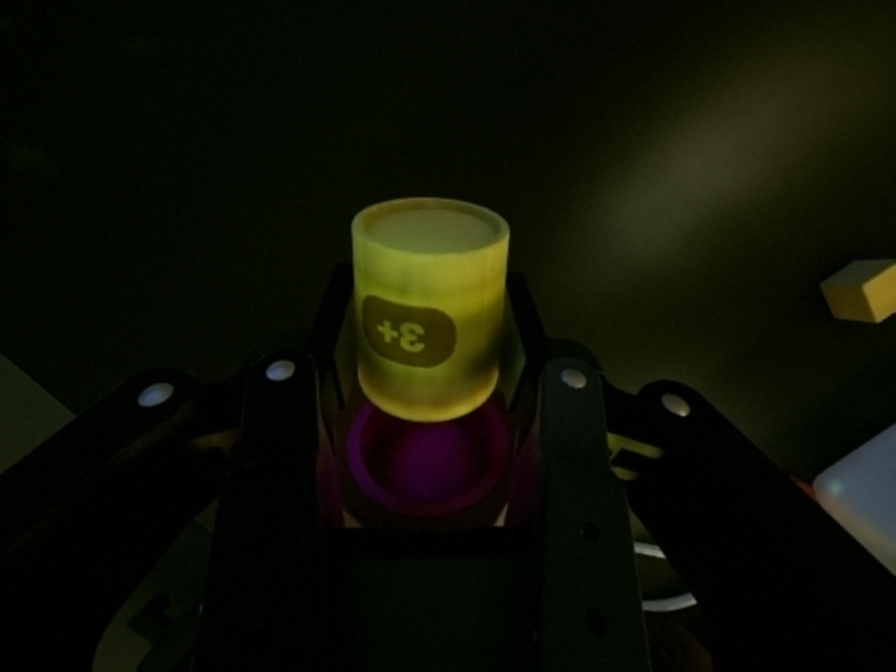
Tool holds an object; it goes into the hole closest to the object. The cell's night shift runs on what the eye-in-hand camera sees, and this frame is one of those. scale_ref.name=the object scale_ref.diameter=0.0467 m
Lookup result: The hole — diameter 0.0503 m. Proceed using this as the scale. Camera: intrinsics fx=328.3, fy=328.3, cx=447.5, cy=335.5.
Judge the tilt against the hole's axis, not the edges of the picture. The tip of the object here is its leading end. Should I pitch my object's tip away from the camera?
No.
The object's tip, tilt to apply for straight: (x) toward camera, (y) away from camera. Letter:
x
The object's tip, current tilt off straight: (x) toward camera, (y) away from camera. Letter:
y
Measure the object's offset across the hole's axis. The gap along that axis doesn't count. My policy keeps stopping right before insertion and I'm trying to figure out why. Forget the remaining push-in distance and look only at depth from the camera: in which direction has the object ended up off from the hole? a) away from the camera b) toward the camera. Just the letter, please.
a
